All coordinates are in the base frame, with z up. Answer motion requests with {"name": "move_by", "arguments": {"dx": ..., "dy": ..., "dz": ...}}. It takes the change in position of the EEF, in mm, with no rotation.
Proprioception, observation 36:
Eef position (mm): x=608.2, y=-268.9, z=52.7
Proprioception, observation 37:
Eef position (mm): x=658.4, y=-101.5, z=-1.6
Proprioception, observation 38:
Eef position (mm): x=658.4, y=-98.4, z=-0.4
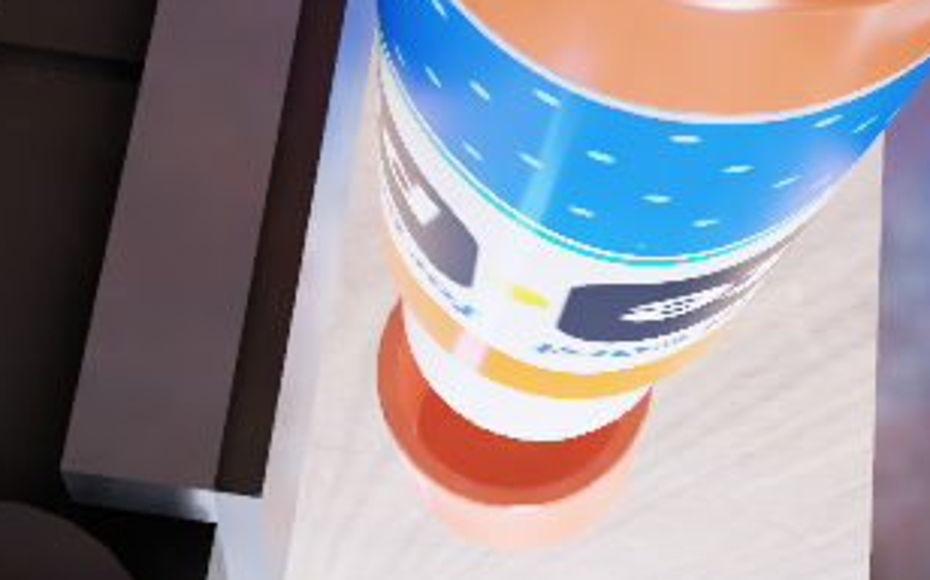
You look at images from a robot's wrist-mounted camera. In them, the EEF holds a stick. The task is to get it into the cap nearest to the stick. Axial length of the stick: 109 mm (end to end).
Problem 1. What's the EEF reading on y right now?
-98.4 mm
